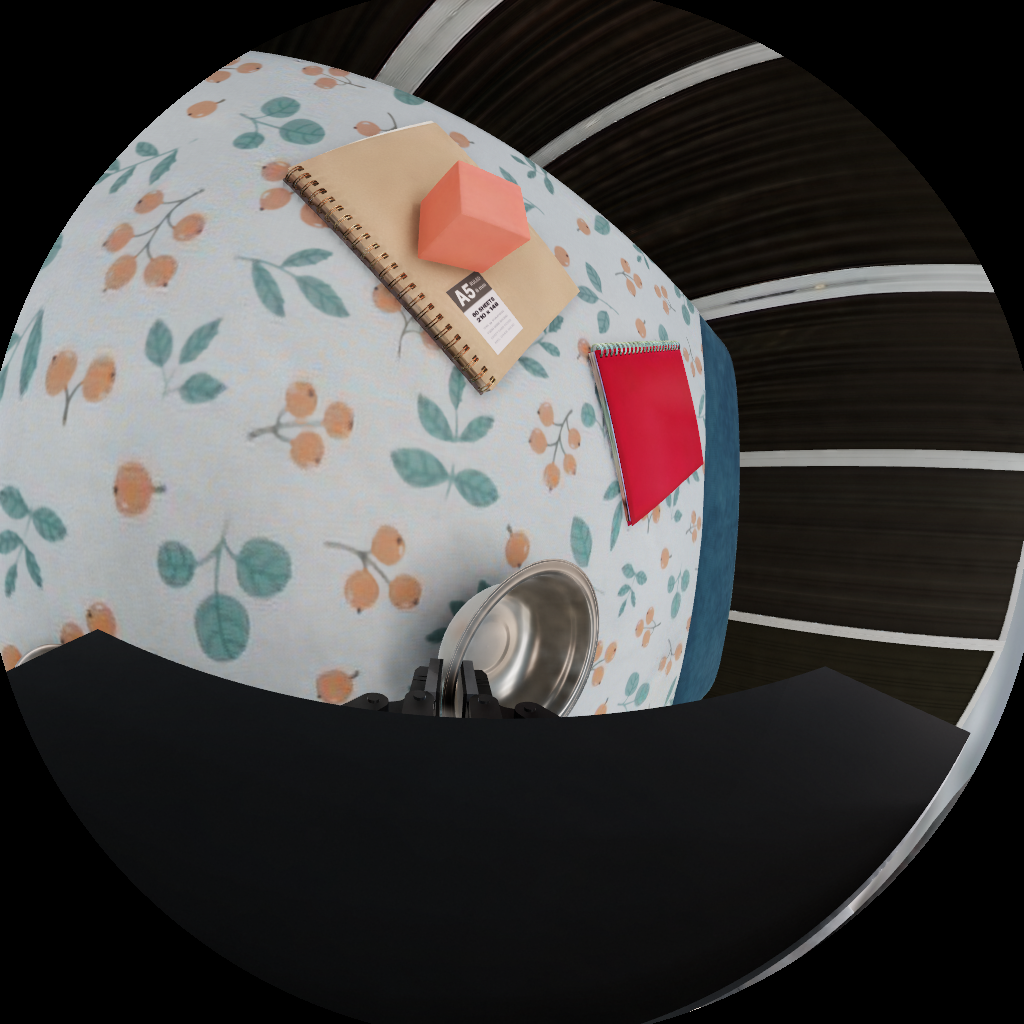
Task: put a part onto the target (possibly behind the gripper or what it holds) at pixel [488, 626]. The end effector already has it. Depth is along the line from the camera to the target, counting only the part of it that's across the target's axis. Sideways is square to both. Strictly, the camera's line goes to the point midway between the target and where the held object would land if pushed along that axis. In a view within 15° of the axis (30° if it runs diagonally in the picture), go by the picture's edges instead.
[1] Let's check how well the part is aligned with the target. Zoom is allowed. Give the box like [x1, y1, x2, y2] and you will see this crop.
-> [230, 390, 730, 890]
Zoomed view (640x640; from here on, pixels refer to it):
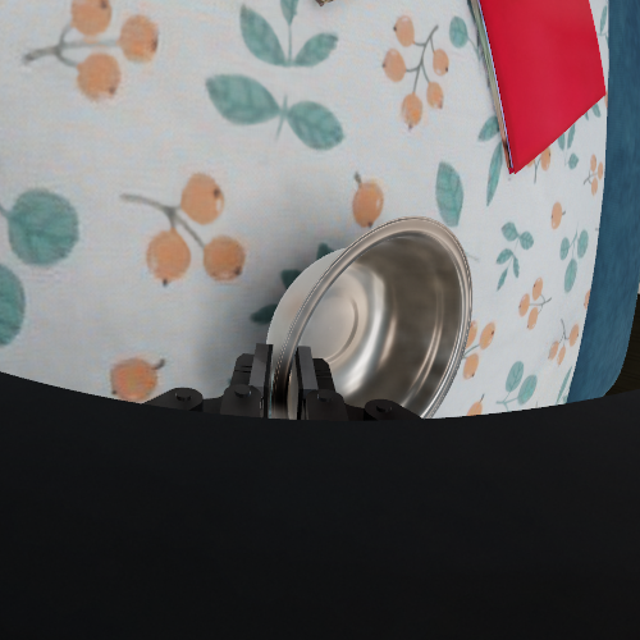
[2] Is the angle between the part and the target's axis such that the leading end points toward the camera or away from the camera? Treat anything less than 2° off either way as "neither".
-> toward
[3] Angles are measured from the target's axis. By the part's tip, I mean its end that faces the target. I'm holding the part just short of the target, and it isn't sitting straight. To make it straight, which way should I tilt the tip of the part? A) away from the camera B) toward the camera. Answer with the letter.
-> A
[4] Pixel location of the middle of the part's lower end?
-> [326, 327]
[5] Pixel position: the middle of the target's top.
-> [330, 302]
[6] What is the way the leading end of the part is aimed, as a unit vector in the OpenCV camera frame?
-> [-0.71, -0.08, 0.70]
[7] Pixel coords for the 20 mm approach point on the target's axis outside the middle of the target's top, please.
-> [354, 313]
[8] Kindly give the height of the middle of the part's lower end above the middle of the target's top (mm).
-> 6.5
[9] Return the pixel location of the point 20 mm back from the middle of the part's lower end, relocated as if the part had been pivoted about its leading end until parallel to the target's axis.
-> [351, 340]
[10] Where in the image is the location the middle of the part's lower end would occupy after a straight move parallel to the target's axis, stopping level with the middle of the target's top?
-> [319, 323]
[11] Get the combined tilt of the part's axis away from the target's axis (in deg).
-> 6.1
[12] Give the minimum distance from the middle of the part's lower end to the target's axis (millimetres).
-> 12.7
